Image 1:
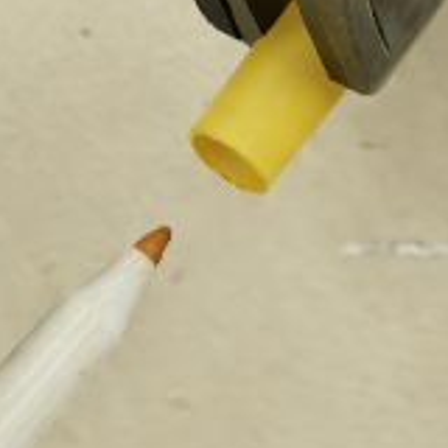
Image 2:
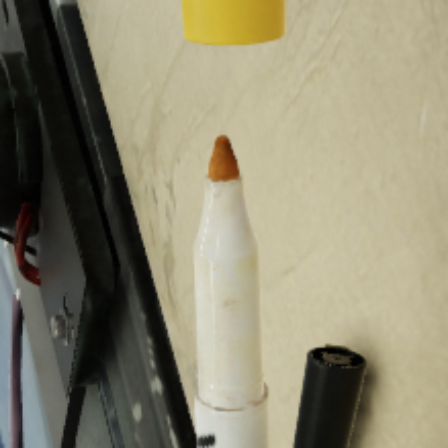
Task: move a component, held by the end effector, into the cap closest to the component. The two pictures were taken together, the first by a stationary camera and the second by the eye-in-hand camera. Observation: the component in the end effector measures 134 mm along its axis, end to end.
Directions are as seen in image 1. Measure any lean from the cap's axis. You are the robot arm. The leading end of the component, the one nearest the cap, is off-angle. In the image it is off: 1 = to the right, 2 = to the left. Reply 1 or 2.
1
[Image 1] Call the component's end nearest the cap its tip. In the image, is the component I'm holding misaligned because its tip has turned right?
Yes
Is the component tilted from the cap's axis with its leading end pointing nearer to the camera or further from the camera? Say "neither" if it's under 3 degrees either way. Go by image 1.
neither
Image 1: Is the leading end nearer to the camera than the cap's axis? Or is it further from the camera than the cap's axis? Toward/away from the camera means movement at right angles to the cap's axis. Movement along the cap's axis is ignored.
Nearer
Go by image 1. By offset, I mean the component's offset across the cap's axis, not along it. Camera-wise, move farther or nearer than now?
Farther
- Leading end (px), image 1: (169, 227)
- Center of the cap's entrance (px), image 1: (227, 162)
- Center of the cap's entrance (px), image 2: (234, 35)
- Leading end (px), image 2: (222, 136)
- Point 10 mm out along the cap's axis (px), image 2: (238, 131)
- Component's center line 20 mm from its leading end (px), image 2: (228, 297)
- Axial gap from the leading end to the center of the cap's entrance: 10.3 mm
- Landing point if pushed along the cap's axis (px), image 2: (218, 37)
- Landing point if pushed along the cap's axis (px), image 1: (224, 155)
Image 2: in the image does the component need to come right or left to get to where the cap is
right
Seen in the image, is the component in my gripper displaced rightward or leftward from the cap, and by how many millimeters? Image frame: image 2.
Leftward, 1.8 mm
